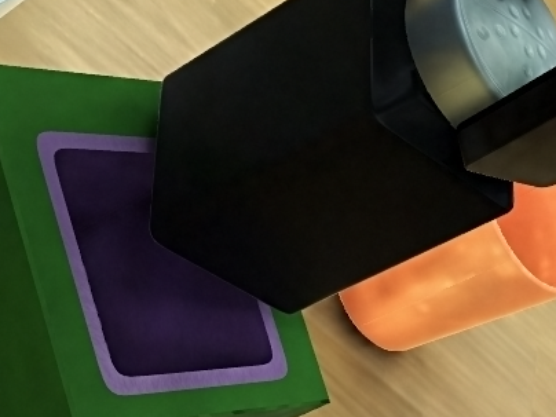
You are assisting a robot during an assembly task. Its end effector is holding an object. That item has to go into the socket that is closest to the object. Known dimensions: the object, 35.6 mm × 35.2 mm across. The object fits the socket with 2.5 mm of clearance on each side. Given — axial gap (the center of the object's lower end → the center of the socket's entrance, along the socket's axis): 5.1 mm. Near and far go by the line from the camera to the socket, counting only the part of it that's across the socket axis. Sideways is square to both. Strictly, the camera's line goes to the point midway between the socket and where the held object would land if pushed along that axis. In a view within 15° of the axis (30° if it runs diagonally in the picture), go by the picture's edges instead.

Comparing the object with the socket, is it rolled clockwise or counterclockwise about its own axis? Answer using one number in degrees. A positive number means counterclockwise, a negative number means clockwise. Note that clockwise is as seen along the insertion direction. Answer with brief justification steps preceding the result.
Across its leading end, its midline runs from (150, 154) to (292, 239)
Matched to the socket, that would run from (154, 196) to (286, 200)
So it's rolled about 26° clockwise
So: -26

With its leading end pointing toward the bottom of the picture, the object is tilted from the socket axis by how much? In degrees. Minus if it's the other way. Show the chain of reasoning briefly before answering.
Leading end at (223, 198)
50 mm back along its center line: (441, 79)
If it were straight, that would be at (440, 74)
The difference has a component of 5.1 px toward the bottom of the picture
At about 6.28 px/mm, that's 5.1 / 6.28 = 0.8 mm
Its back end leans asin(0.8 / 50) = 1° that way, so its leading end points toward the top of the picture
So: -1

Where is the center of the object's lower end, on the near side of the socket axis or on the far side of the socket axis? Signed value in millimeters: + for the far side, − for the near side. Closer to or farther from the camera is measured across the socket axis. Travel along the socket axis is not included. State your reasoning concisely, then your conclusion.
Leading end at (223, 198), socket at (167, 259)
Gap along the axis ≈ 5.1 mm
Pushed straight in, it lands at (204, 209)
Its miss has a component of 56.6 px to the far side
Scale that way ≈ 3.58 px/mm
Offset = 56.6 / 3.58 = 15.8 mm
So: 15.8

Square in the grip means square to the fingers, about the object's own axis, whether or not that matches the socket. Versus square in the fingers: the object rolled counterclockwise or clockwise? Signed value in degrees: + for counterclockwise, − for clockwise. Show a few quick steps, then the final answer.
Across its leading end, its midline runs from (150, 154) to (292, 239)
Square in the fingers, that would run from (151, 180) to (290, 214)
So it's rolled about 17° clockwise
So: -17
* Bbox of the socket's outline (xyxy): [49, 147, 276, 378]
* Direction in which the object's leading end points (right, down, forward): [-0.71, 0.36, 0.60]
